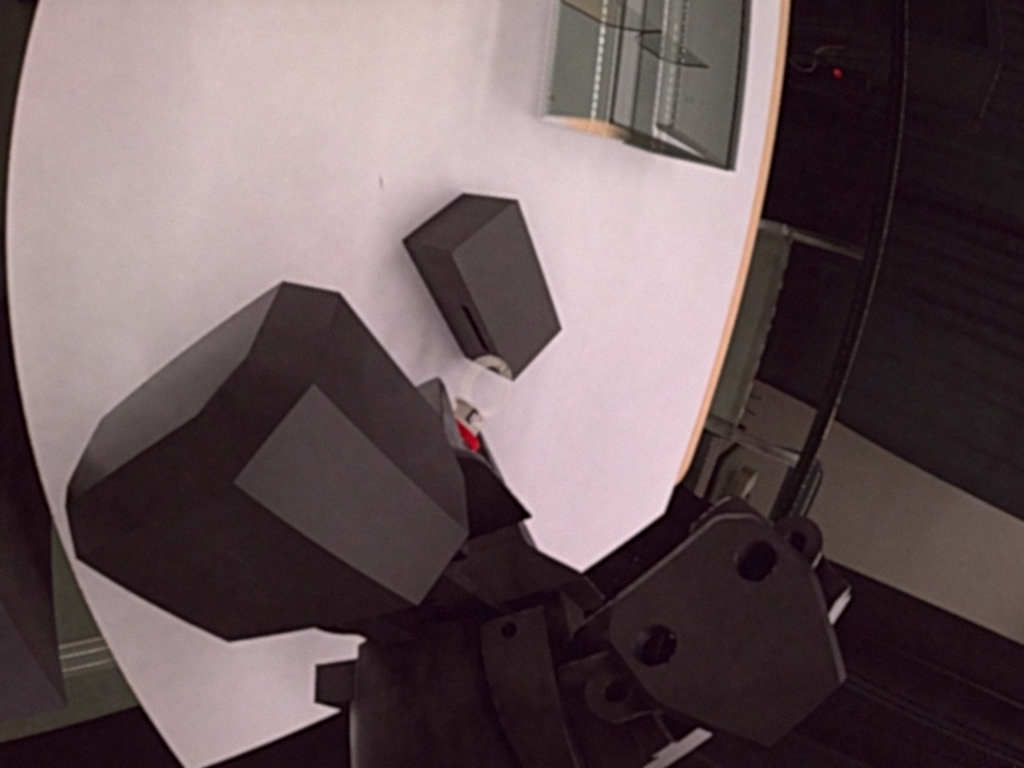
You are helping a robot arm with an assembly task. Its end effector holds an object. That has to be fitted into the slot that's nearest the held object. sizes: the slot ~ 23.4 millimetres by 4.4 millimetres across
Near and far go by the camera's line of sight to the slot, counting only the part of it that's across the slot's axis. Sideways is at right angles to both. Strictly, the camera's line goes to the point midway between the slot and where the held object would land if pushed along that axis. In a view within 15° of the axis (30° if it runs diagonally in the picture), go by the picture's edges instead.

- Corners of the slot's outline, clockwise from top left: (460, 304), (468, 307), (490, 352), (482, 349)
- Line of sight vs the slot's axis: 69°
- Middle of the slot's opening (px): (475, 329)
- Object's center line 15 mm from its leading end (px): (481, 395)
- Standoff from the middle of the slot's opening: 0.8 mm
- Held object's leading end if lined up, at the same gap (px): (474, 330)
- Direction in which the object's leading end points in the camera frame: [0.57, -0.74, 0.36]
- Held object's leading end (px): (505, 365)

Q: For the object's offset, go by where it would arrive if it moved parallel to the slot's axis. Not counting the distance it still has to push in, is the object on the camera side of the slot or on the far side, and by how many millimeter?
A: On the far side, 2.5 mm.

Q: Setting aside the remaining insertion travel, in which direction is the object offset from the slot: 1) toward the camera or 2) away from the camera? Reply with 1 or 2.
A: 2

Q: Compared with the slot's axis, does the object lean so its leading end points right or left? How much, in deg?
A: 5° left

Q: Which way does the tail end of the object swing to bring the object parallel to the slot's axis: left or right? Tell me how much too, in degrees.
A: 5° left

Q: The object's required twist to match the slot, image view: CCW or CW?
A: CW

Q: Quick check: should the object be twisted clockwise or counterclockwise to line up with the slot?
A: clockwise
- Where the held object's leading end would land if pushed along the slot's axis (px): (506, 363)

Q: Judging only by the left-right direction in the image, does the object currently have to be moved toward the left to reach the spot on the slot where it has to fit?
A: Yes
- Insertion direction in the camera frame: [0.64, -0.69, 0.34]
